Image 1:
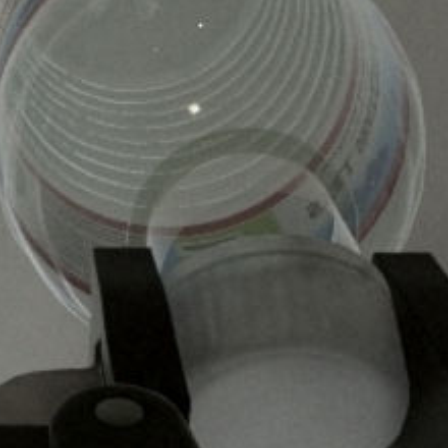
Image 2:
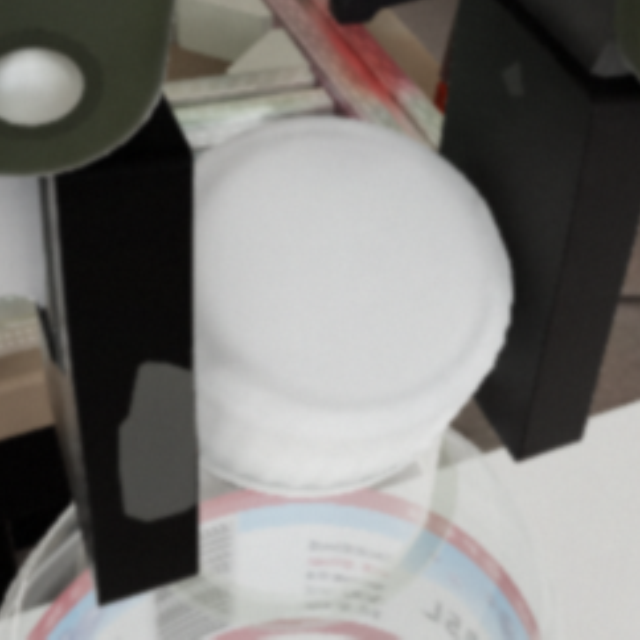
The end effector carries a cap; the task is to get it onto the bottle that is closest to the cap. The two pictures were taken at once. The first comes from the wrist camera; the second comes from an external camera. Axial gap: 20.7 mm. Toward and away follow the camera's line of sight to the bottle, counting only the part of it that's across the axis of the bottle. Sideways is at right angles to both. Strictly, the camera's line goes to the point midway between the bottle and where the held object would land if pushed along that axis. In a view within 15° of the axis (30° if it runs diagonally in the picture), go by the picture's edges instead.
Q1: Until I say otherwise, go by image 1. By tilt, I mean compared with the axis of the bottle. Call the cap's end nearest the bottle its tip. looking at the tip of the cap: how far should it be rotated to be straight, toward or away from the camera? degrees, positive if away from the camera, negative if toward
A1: +23°

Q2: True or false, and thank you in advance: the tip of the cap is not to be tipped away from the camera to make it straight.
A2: False

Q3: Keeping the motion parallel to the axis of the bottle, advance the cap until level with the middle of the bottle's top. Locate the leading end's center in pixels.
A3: [239, 244]

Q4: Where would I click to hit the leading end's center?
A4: [266, 317]

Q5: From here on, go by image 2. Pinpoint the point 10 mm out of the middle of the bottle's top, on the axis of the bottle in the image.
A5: [310, 411]

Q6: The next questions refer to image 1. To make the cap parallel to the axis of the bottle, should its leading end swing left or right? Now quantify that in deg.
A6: 10° left

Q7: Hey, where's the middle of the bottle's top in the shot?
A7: [243, 241]

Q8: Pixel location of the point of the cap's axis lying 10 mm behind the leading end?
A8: [277, 388]

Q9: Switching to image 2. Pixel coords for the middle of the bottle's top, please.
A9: [306, 480]

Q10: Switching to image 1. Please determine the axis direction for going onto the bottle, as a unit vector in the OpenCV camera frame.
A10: [-0.02, -0.35, 0.94]

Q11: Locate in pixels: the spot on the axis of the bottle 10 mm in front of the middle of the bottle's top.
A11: [256, 274]

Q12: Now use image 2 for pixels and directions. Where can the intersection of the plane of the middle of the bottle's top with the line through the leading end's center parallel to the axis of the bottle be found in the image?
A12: [302, 485]

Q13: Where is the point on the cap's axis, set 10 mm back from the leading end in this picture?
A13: [332, 284]

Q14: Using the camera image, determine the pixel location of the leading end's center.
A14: [311, 332]

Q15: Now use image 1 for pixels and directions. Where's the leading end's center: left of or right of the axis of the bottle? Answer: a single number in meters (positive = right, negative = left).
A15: -0.0006

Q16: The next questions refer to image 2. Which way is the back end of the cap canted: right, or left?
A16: It's canted right.

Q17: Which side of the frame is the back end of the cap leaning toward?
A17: Right
